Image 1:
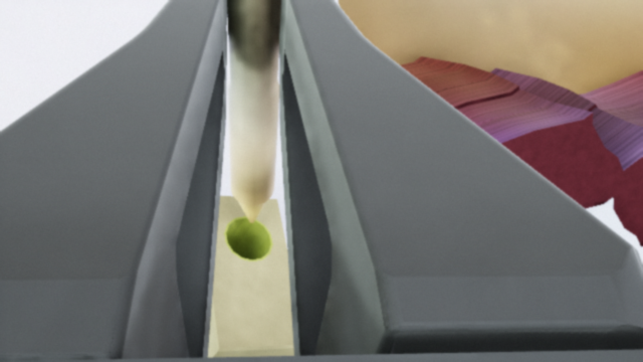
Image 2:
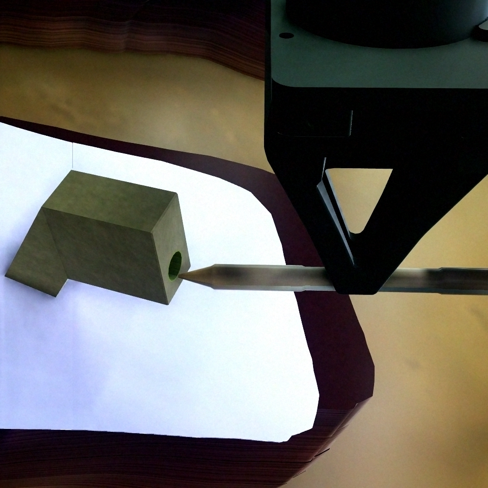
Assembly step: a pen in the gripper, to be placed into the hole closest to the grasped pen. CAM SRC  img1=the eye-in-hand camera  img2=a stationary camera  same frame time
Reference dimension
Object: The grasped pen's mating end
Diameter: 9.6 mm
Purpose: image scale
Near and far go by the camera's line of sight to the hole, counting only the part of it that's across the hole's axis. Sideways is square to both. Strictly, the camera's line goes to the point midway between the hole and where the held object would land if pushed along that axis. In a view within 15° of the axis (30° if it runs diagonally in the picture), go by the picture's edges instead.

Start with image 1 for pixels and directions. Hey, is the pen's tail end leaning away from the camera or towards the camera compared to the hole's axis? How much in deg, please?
towards, 10°

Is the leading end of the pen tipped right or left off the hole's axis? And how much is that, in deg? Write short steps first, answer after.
Leading end at (252, 221)
50 mm back along its center line: (253, 65)
If it were straight, that would be at (349, 82)
The difference has a component of 87.0 px left
At about 5.62 px/mm, that's 87.0 / 5.62 = 15.5 mm
Its tail end leans asin(15.5 / 50) = 18° that way, so its leading end points right
Answer: right, 18°

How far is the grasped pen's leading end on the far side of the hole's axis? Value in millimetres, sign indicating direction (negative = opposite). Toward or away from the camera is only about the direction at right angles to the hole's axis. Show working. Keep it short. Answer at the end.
Image 1: leading end at (252, 221), hole at (248, 238)
Image 2: leading end at (178, 276), hole at (175, 265)
Let g be the gap along the axis, d the offset away from image 1's camera, and s the offset to the right in image 1
s ≈ -1.8 mm
In image 1 it looks 3.8 mm out along the axis: 0.59 g + 0.81 d + 0.01 s = 3.8
In image 2 it looks 2.1 mm out along the axis: 0.93 g + 0.08 d - 0.37 s = 2.1
Solving: g = 1.2 mm, d = 3.8 mm
Answer: 3.8
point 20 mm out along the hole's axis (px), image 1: (282, 192)
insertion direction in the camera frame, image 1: [-0.43, 0.54, 0.72]
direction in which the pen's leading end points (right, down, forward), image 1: [-0.09, 0.59, 0.80]
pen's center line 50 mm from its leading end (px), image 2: (314, 278)
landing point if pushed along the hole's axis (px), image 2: (175, 275)
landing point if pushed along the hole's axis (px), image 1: (250, 223)
